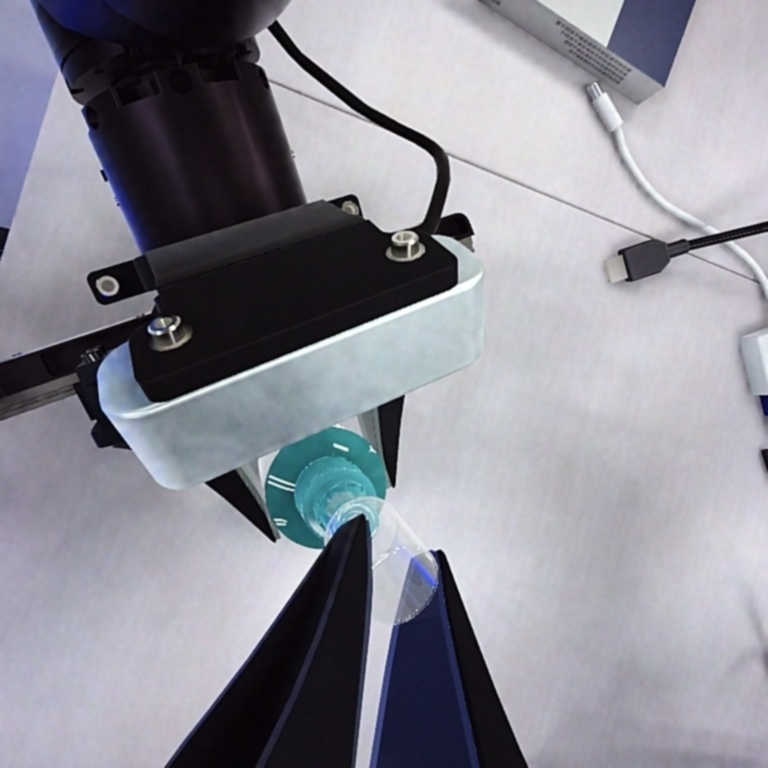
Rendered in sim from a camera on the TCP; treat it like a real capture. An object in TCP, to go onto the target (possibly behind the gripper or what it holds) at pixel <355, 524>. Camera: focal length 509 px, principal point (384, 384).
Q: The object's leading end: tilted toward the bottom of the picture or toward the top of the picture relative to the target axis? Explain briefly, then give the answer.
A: Leading end at (362, 533)
20 mm back along its center line: (391, 573)
If it were straight, that would be at (381, 560)
The difference has a component of 15.7 px toward the bottom of the picture
At about 4.4 px/mm, that's 15.7 / 4.4 = 3.6 mm
Its tail end leans asin(3.6 / 20) = 10° that way, so its leading end points toward the top of the picture
Final answer: Up

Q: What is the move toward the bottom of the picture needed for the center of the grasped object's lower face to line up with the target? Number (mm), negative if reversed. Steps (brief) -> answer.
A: Leading end at (362, 533), target at (355, 524)
Gap along the axis ≈ 13.0 mm
Pushed straight on, it lands at (352, 519)
Its miss has a component of 4.9 px toward the top of the picture
Scale that way ≈ 3.46 px/mm
Offset = 4.9 / 3.46 = 1.4 mm
Final answer: 1.4

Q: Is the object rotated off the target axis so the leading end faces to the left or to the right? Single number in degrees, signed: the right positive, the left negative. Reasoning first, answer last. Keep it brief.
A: Leading end at (362, 533)
20 mm back along its center line: (391, 573)
If it were straight, that would be at (381, 560)
The difference has a component of 10.4 px to the right
At about 4.29 px/mm, that's 10.4 / 4.29 = 2.4 mm
Its tail end leans asin(2.4 / 20) = 7° that way, so its leading end points to the left
Final answer: -7

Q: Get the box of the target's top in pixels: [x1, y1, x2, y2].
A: [330, 499, 379, 549]

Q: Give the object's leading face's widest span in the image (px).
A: 80 px

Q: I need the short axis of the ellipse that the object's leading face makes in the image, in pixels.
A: 66 px

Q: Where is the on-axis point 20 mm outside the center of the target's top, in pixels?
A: (371, 546)

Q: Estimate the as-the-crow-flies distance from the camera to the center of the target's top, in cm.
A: 15.2 cm

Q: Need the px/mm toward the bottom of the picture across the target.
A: 3.5

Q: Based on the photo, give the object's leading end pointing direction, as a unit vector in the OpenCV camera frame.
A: [-0.37, -0.20, 0.91]

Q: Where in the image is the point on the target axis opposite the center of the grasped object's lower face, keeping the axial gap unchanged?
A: (365, 538)
